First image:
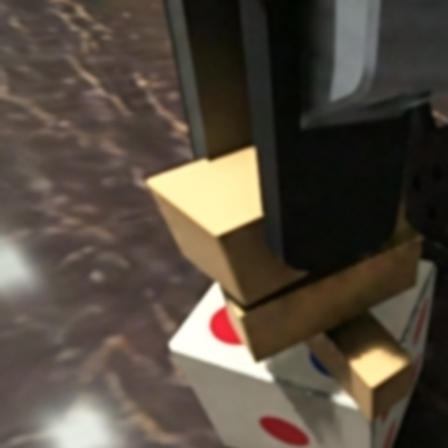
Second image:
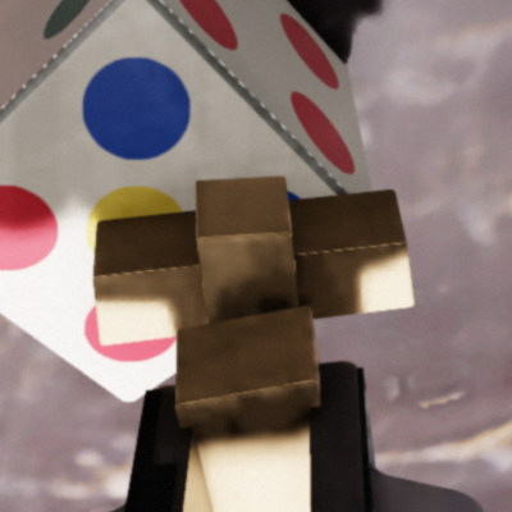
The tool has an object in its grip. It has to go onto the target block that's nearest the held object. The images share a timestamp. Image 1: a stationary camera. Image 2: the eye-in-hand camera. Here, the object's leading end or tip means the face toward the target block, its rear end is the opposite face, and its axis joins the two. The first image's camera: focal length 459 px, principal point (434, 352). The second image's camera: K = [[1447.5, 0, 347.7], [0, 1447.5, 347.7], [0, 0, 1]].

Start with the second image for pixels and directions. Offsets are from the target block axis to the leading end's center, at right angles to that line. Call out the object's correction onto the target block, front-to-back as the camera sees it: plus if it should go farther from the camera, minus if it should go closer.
-4.8 mm
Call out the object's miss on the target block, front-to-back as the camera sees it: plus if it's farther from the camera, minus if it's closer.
+4.8 mm
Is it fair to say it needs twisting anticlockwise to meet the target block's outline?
No
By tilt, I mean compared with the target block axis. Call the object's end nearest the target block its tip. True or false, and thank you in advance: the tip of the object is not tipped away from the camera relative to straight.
True
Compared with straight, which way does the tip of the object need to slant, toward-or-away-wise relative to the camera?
Away from the camera
